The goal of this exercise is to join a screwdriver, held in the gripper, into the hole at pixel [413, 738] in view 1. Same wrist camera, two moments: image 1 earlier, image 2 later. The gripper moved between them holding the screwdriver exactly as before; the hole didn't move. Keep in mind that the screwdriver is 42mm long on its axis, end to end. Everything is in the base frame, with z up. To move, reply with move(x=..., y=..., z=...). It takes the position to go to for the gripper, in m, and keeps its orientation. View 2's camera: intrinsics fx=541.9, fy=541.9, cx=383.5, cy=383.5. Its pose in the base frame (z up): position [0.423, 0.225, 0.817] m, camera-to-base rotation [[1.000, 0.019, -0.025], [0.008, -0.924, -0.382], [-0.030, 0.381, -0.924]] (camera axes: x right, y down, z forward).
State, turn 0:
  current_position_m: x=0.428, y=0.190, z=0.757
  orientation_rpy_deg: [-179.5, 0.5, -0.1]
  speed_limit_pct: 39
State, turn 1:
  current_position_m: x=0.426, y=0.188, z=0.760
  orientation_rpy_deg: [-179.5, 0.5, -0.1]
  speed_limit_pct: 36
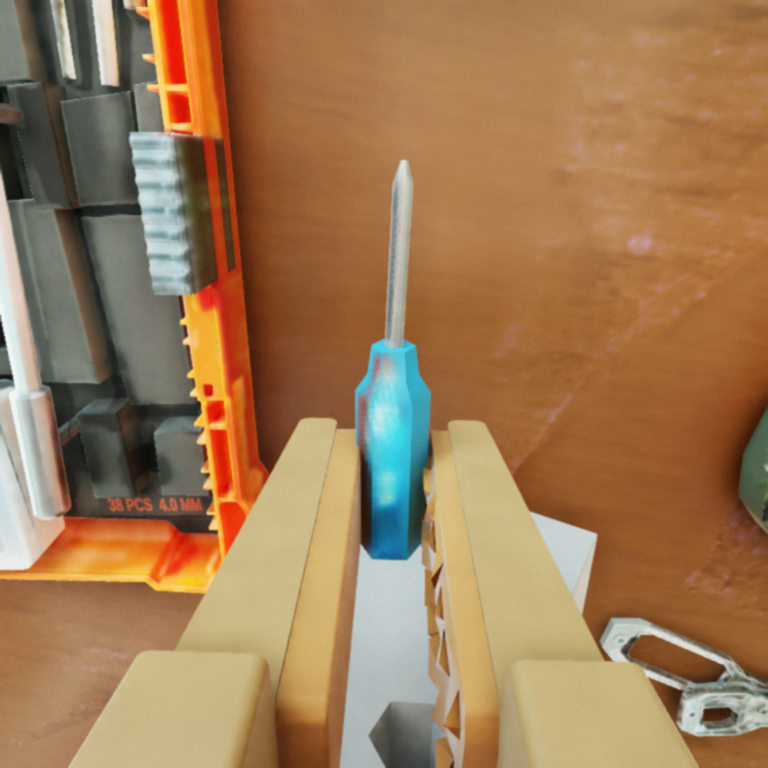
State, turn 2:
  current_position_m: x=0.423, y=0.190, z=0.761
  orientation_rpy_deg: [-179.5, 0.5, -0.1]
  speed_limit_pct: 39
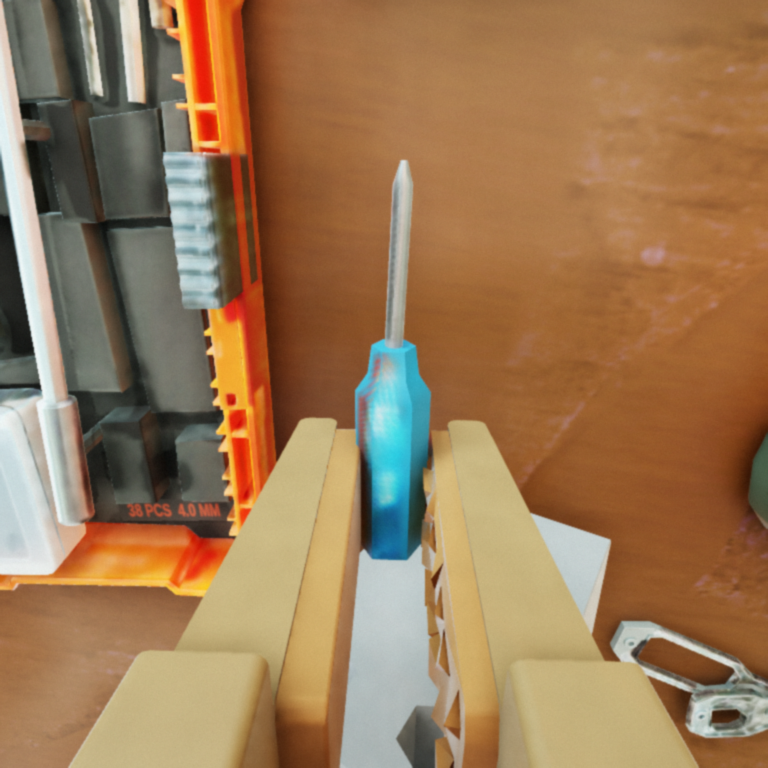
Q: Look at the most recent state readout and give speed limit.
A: 39%
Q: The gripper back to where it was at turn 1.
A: move(x=0.426, y=0.188, z=0.760)
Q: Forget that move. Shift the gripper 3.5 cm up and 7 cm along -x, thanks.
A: move(x=0.353, y=0.190, z=0.796)
